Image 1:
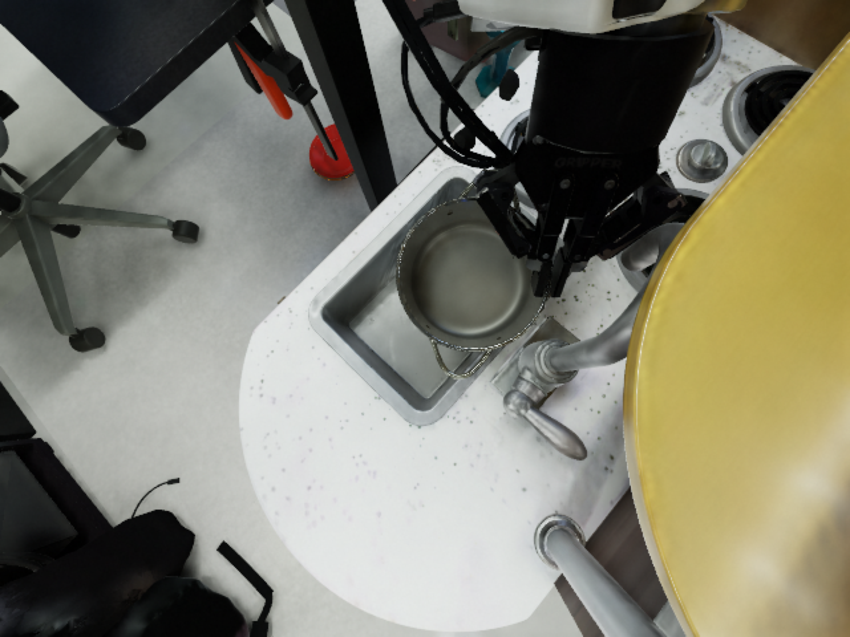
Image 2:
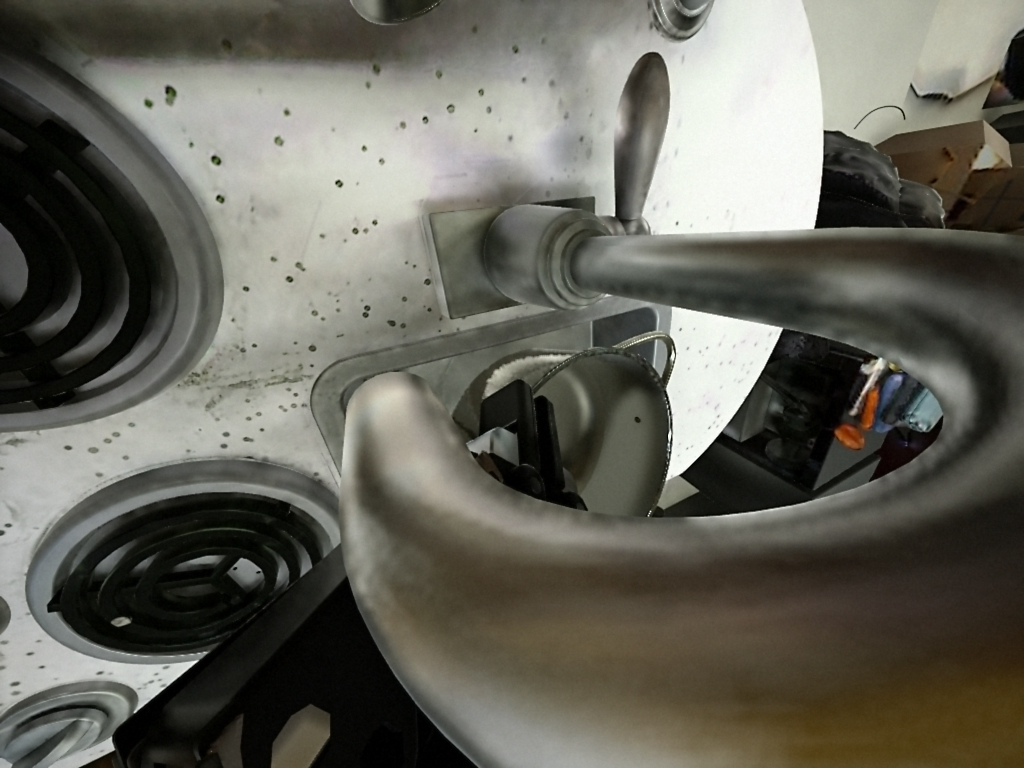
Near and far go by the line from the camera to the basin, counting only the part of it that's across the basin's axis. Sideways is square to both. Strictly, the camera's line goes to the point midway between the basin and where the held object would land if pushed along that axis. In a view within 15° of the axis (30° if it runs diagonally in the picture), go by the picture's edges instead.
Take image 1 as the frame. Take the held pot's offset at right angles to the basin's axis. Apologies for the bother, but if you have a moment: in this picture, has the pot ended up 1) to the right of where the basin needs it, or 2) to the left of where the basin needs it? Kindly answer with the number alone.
1
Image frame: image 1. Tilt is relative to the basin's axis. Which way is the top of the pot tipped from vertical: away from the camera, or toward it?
toward
